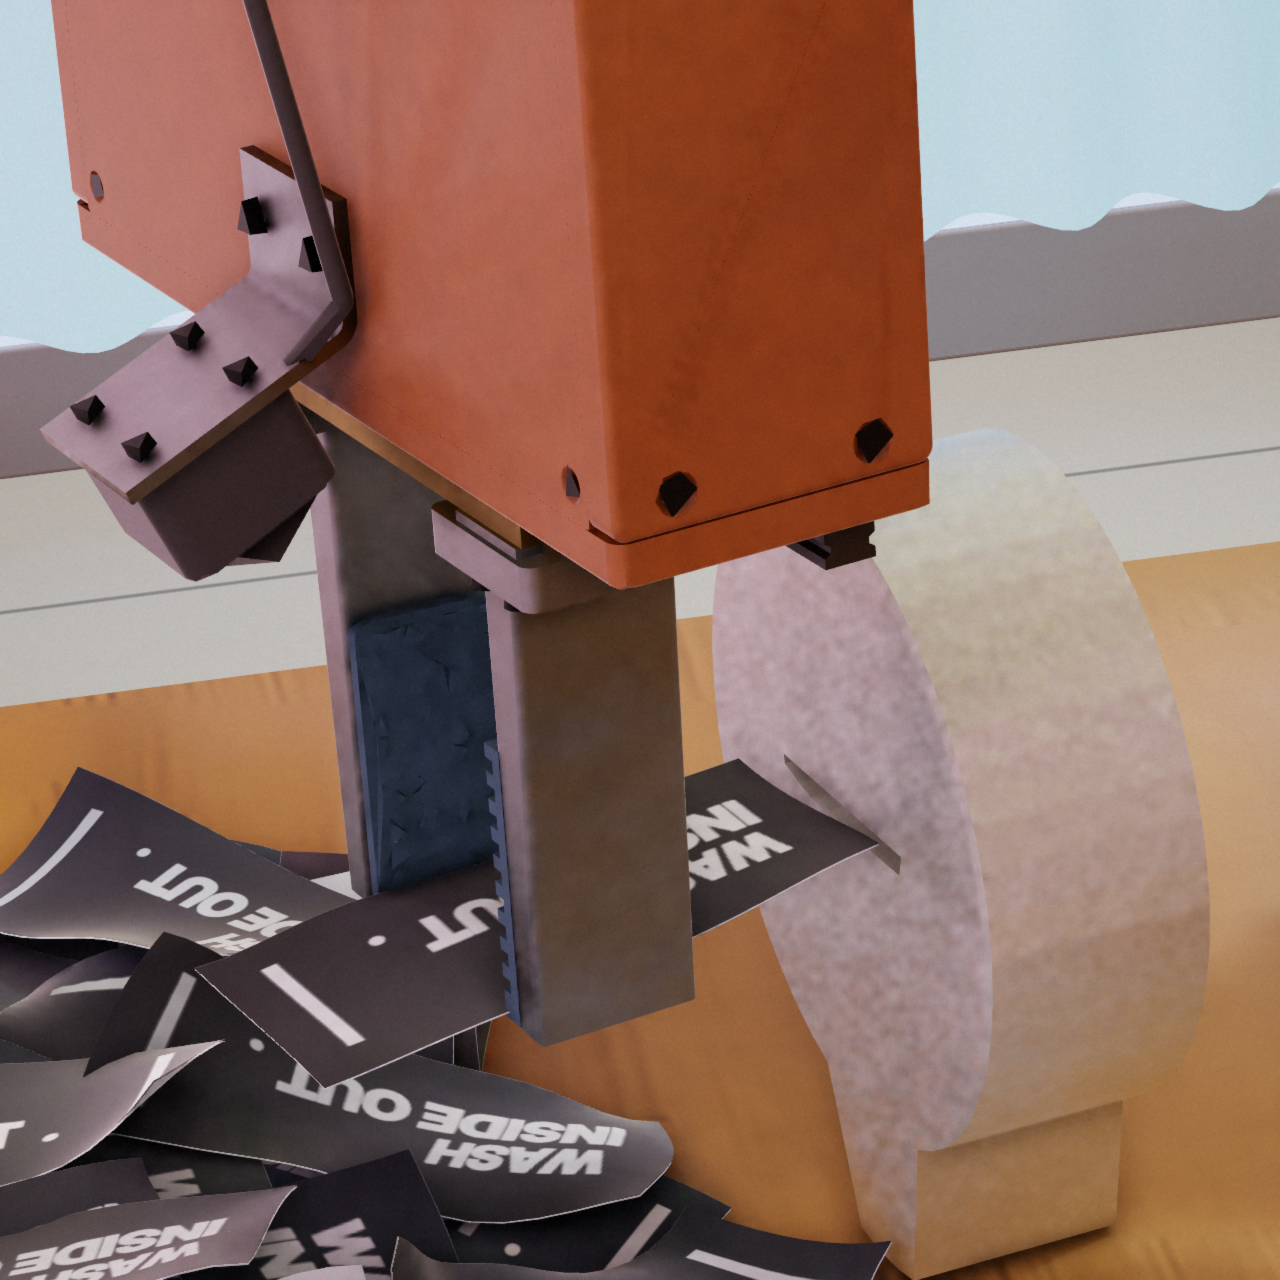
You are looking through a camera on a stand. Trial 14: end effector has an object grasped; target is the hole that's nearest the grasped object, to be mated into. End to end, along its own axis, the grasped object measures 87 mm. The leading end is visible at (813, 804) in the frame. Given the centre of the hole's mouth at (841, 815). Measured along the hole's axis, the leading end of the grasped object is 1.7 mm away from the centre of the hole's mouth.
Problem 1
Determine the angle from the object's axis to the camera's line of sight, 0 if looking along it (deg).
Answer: 67
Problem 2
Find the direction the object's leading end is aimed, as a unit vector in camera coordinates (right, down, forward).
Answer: [0.86, -0.33, 0.38]
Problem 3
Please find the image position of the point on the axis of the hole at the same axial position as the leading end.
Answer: (830, 818)
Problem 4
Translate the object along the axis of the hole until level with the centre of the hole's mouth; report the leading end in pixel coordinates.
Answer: (824, 801)
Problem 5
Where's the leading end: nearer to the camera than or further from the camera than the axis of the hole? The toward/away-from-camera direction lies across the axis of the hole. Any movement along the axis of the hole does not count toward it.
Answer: further
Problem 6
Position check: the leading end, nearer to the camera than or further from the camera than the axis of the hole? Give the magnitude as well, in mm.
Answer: 5.6 mm further
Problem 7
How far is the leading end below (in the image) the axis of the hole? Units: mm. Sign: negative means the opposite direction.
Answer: -2.5
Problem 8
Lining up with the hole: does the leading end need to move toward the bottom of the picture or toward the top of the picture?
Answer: down
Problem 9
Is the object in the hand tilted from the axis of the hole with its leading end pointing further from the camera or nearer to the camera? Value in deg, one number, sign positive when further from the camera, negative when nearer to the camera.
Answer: 5
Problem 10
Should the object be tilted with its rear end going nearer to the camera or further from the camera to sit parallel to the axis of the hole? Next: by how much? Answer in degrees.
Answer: 5° further
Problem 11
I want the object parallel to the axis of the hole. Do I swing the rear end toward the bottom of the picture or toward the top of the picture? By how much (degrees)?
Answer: 7° up
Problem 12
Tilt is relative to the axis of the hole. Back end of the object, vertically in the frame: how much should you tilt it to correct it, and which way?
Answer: 7°, up
